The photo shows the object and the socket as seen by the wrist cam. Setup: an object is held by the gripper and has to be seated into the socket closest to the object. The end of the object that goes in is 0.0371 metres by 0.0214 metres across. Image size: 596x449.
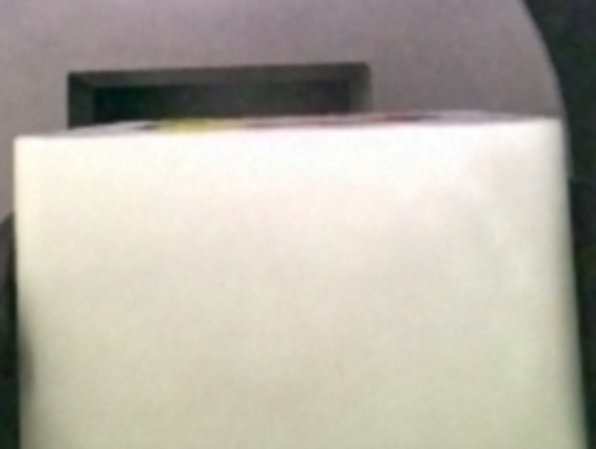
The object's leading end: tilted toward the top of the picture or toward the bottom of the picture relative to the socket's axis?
Up

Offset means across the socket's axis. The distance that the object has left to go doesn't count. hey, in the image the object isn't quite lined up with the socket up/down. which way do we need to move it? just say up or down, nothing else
up
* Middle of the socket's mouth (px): (220, 157)
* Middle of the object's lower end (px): (299, 216)
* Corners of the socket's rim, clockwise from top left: (67, 72), (370, 61), (381, 246), (68, 255)
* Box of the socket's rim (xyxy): [67, 61, 381, 255]
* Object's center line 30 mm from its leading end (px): (295, 274)
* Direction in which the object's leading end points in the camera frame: [0.12, 0.09, 0.99]
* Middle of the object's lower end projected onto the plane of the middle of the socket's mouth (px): (289, 209)
